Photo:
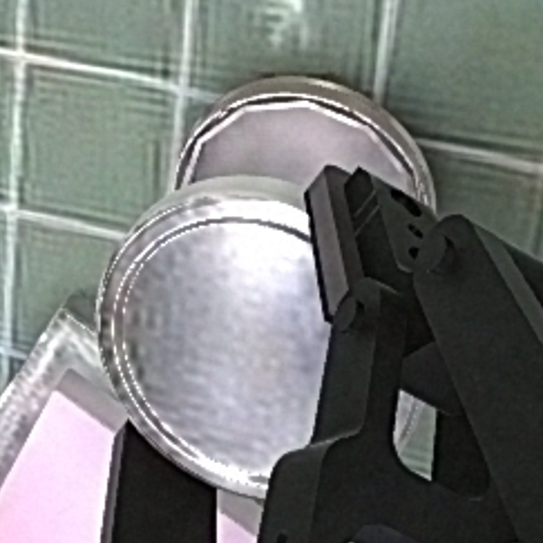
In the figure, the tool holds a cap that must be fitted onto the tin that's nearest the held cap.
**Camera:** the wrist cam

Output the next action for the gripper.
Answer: Swing the cap's tail end 4° further from the camera, pivoting on its leading end. Shift the cap 4.0 mm nearer to the camera. Then push it straight on.
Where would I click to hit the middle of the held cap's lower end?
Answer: (260, 328)
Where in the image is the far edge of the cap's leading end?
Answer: (217, 457)
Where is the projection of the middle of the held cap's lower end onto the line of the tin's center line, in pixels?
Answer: (263, 312)
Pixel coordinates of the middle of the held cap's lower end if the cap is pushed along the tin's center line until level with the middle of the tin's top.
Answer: (293, 228)
